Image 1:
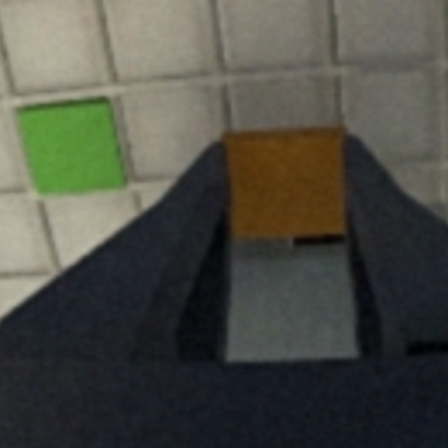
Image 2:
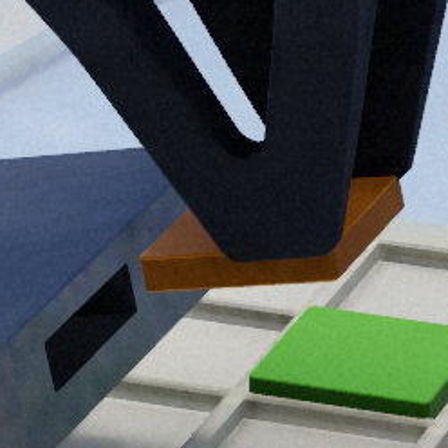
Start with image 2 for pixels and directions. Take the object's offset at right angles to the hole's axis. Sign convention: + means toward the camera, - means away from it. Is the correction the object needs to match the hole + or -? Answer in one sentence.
The correction is +.

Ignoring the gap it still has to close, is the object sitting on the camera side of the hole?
No

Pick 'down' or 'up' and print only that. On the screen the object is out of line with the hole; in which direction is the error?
up
